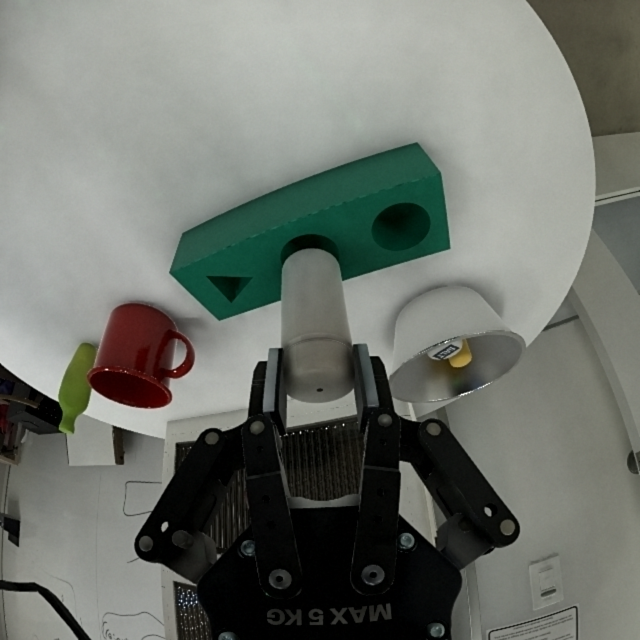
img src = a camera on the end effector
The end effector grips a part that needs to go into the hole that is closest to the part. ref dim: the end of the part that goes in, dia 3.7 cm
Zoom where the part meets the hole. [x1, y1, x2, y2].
[170, 200, 410, 440]
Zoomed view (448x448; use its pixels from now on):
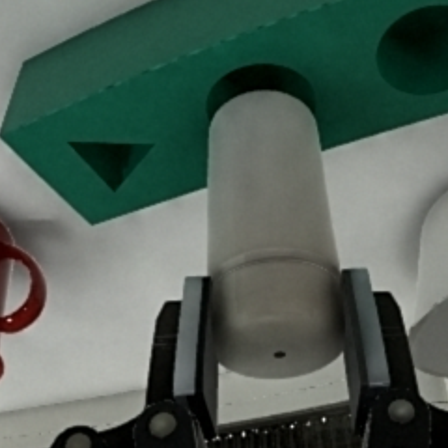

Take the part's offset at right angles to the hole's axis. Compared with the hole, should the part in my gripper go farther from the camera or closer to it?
It should go closer to the camera.

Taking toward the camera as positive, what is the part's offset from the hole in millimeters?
-1.7 mm

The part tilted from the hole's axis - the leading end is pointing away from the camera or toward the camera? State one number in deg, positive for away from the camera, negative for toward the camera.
4

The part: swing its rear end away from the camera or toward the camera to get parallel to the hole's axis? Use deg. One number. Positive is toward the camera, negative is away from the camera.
-4
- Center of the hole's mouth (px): [261, 106]
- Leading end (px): [262, 129]
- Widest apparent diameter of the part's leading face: 104 px
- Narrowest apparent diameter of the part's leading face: 79 px
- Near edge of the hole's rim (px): [257, 63]
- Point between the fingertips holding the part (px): [276, 299]
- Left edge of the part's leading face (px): [210, 133]
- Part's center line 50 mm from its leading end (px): [270, 243]
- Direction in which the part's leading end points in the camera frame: [-0.06, -0.76, 0.65]
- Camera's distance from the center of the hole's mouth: 21.5 cm
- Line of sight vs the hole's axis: 43°
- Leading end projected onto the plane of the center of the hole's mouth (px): [261, 110]
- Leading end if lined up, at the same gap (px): [262, 126]
